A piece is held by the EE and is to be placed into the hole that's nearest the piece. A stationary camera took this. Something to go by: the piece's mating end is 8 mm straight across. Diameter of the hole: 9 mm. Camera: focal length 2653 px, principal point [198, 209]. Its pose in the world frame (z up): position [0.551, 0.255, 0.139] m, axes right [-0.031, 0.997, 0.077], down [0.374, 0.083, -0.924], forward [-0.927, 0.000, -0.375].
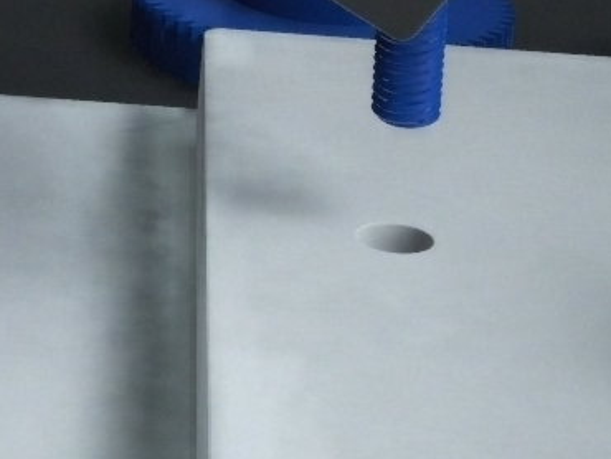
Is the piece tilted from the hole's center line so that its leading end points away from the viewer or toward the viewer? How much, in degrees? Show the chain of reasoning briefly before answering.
Leading end at [405, 112]
10 mm back along its center line: [410, 36]
If it were straight, that would be at [414, 30]
The difference has a component of 4.7 px toward the viewer
At about 2.67 px/mm, that's 4.7 / 2.67 = 1.8 mm
Its rear end leans asin(1.8 / 10) = 10° that way, so its leading end points away from the viewer
So: Away, 10°
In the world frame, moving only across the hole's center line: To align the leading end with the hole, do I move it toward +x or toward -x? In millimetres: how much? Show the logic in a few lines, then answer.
Move to the right ≈ 0.4 mm, along [0.08, 1.00, 0.00]
Move away from the viewer ≈ 0.1 mm, along [-1.00, 0.08, 0.00]
x: 0.4 × 0.08 + 0.1 × -1.0 = -0.1 mm
So: -x, 0.1 mm
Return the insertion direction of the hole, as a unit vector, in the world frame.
[0.00, 0.00, -1.00]
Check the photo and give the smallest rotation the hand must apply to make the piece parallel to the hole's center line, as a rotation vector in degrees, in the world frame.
[-3, -10, 0]
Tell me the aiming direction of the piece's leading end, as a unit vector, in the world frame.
[-0.17, 0.06, -0.98]
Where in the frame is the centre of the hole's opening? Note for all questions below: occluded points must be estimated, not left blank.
[395, 237]
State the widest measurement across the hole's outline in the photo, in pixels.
76 px
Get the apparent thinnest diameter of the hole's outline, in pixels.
28 px
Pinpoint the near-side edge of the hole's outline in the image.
[393, 251]
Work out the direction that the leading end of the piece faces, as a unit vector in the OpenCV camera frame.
[-0.01, 0.85, 0.53]
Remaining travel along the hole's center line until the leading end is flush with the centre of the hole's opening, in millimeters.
15.8 mm
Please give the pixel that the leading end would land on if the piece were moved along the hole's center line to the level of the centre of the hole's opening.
[391, 237]
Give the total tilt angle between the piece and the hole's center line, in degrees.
10°
